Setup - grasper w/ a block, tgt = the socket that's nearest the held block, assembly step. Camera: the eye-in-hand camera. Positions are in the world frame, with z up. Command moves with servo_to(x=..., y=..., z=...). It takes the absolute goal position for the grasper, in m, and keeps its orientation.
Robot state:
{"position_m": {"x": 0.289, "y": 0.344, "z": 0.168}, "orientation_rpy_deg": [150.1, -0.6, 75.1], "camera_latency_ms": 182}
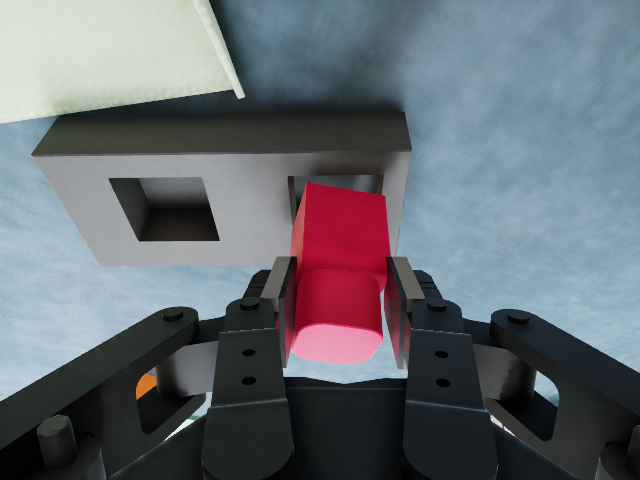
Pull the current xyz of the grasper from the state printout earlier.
{"x": 0.289, "y": 0.344, "z": 0.168}
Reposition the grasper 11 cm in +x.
servo_to(x=0.399, y=0.344, z=0.168)
